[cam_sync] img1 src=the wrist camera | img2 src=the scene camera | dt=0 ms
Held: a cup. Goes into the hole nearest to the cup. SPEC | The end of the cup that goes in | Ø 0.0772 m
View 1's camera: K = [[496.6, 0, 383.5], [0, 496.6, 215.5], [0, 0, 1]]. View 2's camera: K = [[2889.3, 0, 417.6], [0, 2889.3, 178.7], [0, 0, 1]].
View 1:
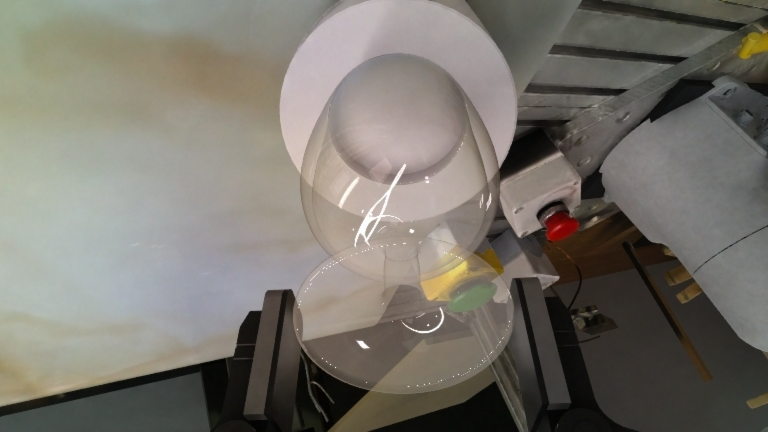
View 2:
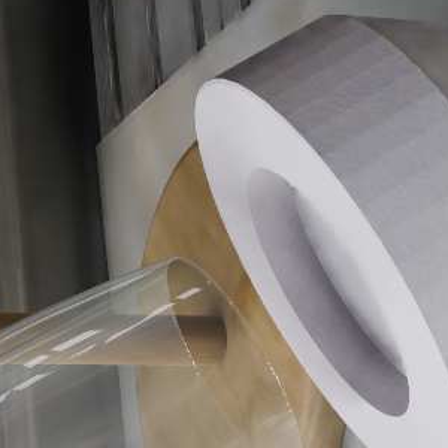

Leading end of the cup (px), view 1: [397, 124]
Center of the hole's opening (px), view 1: [397, 124]
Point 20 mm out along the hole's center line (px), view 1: [397, 138]
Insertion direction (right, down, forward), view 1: [0.02, -0.55, 0.84]
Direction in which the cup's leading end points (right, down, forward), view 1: [0.01, -0.58, 0.81]
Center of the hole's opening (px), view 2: [326, 293]
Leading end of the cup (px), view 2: [234, 368]
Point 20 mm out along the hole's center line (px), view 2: [268, 328]
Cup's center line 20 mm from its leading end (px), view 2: [175, 402]
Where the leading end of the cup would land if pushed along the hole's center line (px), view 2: [325, 313]
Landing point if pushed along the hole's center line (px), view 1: [398, 102]
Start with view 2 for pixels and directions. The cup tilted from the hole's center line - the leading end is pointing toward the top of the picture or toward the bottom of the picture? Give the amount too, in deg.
1° down
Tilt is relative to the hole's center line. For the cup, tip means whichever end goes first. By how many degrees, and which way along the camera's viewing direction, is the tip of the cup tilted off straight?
2° away from the camera
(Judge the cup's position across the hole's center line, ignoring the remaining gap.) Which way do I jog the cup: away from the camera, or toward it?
toward
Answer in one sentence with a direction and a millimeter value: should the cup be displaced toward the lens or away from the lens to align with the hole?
It should be displaced 12.4 mm toward the lens.
